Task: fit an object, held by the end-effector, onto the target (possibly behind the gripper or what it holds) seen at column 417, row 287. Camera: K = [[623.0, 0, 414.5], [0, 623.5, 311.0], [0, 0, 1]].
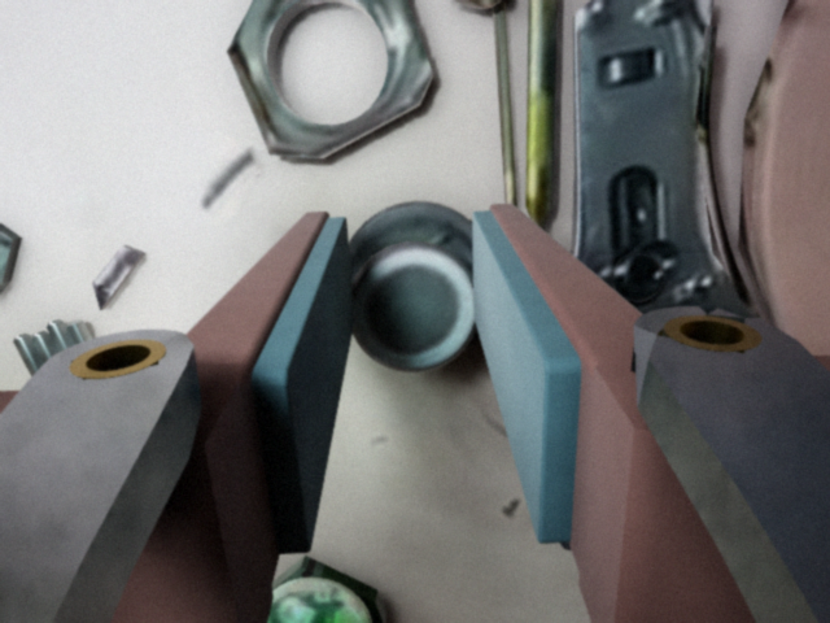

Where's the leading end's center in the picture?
(413, 306)
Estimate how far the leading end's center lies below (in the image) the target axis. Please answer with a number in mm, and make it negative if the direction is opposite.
1.6
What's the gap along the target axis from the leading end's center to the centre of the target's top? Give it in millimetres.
Hard to tell when looking along the axis: roughly 5 to 19 mm. A look from the side would help.
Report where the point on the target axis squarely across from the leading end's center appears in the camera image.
(414, 298)
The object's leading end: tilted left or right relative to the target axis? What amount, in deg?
left, 4°
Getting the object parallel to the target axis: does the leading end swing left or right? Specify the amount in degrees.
right, 4°
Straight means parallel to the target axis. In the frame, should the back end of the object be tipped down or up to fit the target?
down
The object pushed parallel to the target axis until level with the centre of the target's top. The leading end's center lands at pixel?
(416, 295)
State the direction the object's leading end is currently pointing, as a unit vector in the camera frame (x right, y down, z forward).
[-0.01, -0.14, 0.99]
